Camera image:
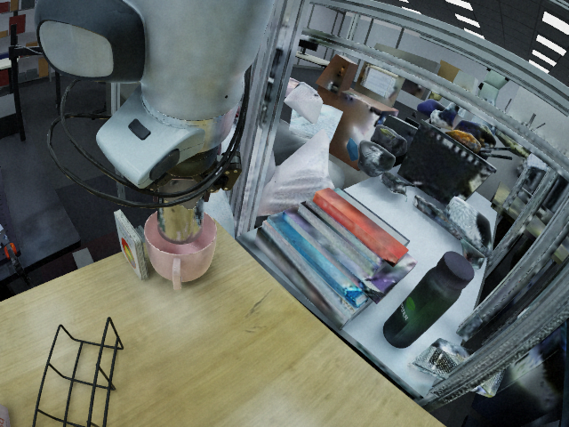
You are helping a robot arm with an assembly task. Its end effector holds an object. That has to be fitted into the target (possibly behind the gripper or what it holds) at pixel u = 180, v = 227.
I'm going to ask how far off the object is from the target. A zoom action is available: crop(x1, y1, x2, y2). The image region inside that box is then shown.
crop(110, 150, 260, 300)
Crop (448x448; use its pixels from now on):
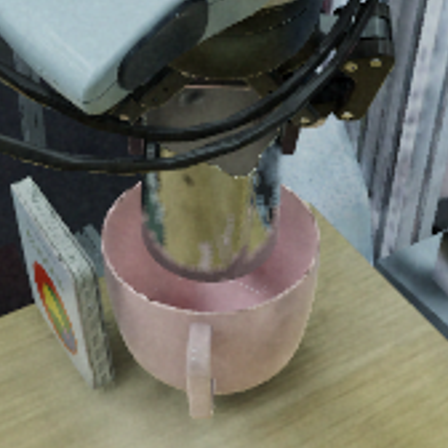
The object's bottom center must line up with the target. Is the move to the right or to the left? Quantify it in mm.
0 mm
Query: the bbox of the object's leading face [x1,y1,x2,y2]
[140, 174, 279, 283]
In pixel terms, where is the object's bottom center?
(210, 225)
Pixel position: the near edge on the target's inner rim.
(212, 312)
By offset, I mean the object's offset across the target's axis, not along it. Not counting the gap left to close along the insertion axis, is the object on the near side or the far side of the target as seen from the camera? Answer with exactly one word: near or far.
near
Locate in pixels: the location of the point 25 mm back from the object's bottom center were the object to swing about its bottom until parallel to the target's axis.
(210, 190)
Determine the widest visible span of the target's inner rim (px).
212 px
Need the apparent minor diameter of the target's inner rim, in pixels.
145 px
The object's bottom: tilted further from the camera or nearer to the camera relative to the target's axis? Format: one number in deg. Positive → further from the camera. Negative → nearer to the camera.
8
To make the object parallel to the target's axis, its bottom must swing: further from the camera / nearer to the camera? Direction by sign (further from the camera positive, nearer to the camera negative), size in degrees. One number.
-8
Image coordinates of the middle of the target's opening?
(210, 232)
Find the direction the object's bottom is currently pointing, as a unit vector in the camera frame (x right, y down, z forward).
[-0.28, 0.68, 0.68]
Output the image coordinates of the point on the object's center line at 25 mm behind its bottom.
(210, 194)
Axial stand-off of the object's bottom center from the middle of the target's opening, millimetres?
13 mm
